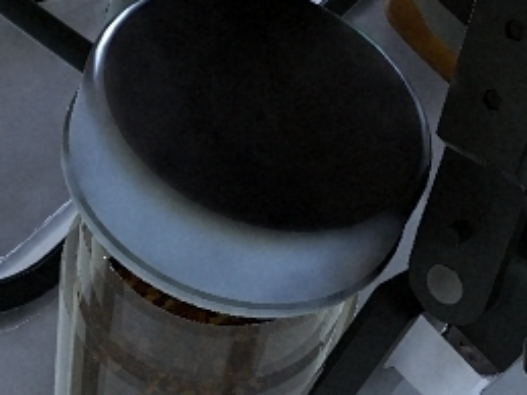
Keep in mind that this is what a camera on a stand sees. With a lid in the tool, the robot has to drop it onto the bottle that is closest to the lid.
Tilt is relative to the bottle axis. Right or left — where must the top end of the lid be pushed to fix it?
It must be pushed to the left.

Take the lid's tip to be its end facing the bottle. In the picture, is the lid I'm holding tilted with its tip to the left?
Yes

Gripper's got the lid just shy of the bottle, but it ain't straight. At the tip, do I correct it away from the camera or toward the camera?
Away
